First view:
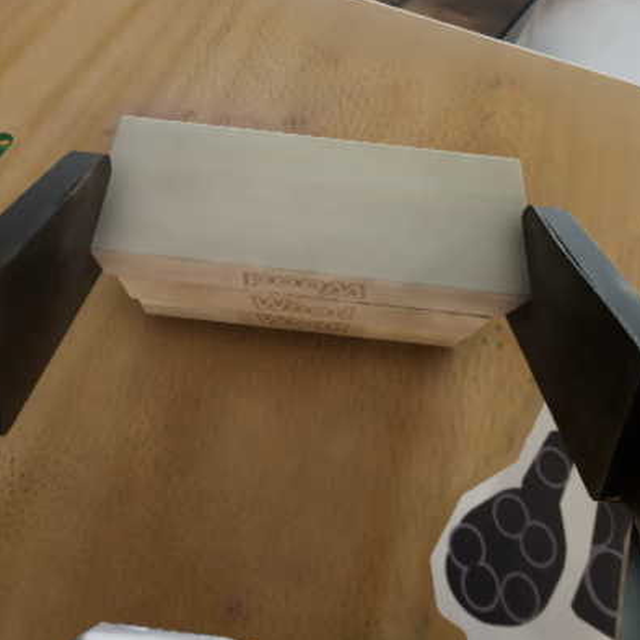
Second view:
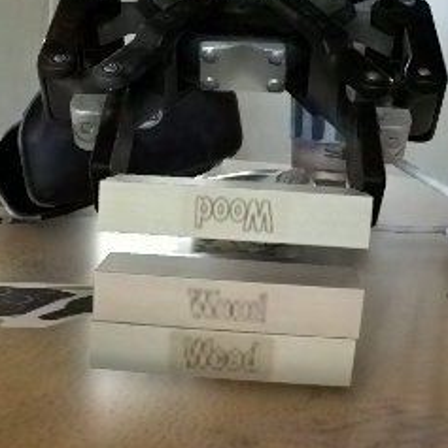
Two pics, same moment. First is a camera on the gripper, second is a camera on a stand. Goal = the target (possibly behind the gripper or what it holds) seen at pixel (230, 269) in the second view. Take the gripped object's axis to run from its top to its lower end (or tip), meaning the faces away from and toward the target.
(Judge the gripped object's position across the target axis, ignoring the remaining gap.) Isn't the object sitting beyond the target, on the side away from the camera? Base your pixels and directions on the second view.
Yes
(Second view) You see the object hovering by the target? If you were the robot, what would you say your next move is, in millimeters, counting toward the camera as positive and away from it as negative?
+2.3 mm
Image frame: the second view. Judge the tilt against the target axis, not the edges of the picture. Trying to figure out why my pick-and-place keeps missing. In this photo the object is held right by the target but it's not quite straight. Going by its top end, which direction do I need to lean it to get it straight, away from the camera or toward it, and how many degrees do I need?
Toward the camera, 4°
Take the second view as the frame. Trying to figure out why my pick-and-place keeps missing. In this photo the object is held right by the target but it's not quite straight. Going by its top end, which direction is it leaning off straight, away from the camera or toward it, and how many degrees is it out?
Away from the camera, 4°
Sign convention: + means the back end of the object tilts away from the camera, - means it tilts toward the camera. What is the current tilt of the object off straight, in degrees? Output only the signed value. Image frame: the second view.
+4
